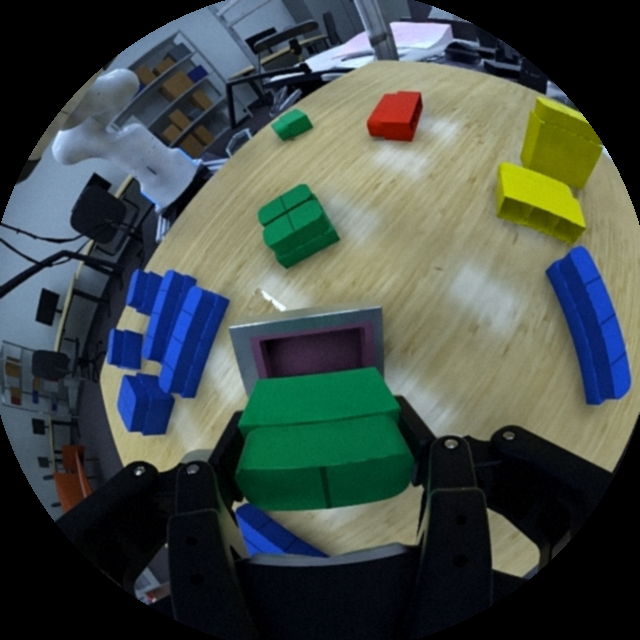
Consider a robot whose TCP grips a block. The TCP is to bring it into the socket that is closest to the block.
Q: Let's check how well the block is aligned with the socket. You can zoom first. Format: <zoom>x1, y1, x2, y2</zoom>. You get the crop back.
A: <zoom>130, 320, 430, 620</zoom>
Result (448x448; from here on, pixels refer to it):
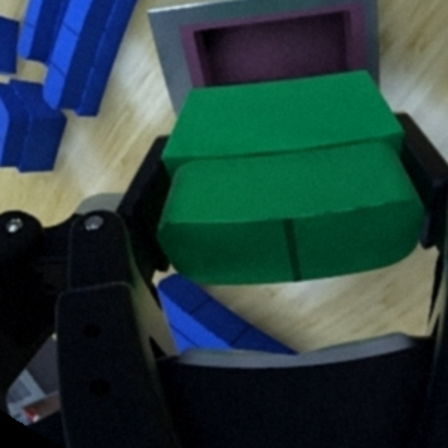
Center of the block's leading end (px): (282, 118)
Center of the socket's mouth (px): (276, 57)
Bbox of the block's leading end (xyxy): [188, 69, 367, 157]
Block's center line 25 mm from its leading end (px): (285, 163)
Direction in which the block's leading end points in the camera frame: [-0.04, -0.23, 0.97]
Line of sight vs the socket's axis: 24.0°
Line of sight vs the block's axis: 33.3°
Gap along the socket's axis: 24.7 mm
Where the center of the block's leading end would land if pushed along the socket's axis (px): (279, 86)

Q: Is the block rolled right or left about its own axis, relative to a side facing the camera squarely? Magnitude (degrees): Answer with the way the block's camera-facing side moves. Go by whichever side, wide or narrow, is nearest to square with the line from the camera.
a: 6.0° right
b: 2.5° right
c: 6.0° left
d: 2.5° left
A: d

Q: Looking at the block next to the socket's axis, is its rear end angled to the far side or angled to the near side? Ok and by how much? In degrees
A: 0.9° to the near side

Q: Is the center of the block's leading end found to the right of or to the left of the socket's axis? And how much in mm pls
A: 0.3 mm right

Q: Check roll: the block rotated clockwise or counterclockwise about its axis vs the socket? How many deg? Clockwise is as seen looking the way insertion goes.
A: 1.3° clockwise

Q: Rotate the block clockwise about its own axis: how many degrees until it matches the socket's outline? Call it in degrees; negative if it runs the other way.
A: -1.3

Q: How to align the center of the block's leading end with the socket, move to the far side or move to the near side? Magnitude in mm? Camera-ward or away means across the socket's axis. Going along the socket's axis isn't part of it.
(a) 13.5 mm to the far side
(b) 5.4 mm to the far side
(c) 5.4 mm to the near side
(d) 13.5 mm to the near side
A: d
